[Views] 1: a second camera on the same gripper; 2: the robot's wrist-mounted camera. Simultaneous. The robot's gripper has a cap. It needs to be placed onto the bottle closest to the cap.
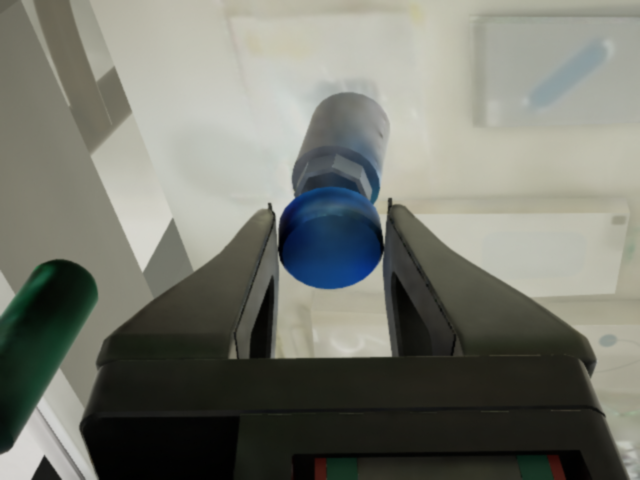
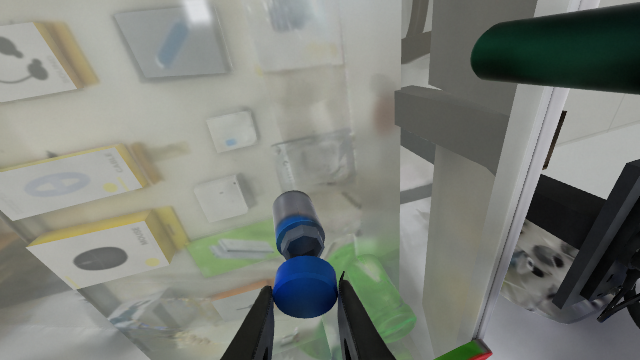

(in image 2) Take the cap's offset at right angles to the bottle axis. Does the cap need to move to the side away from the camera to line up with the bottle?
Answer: No
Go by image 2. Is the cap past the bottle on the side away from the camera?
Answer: Yes
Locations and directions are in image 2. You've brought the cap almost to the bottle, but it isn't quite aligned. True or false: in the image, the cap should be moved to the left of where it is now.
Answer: False
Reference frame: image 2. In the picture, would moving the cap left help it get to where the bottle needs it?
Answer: No
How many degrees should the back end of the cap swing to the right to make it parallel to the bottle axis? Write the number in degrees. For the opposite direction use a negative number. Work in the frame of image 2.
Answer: 12
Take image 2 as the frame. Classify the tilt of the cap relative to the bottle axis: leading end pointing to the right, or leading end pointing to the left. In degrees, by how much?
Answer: 12° right
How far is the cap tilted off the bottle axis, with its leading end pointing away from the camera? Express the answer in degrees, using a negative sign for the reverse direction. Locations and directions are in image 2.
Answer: 2
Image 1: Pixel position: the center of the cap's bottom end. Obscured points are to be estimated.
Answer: [329, 228]
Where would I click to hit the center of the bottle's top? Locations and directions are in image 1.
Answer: [331, 199]
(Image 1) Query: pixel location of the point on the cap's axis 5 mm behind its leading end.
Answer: [330, 241]
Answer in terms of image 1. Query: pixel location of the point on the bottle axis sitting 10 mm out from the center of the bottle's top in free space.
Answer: [325, 221]
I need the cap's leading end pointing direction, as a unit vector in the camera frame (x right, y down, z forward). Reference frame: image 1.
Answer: [-0.04, -0.64, 0.76]
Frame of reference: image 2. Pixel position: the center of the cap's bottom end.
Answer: [305, 278]
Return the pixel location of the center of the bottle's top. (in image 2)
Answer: [303, 250]
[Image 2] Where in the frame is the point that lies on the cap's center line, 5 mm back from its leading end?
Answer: [305, 288]
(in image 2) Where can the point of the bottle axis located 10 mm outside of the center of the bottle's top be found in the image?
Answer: [307, 266]
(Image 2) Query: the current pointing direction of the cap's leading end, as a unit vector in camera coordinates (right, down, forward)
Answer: [-0.04, -0.45, 0.89]
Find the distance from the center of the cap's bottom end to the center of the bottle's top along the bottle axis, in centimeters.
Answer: 1.46
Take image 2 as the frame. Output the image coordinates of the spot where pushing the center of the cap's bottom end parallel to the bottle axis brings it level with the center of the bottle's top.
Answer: [300, 253]
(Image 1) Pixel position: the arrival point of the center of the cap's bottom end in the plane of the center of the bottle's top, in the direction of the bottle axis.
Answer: [338, 194]
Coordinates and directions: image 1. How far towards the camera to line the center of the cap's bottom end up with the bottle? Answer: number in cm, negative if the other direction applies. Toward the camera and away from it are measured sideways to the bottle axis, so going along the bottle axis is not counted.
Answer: -0.20
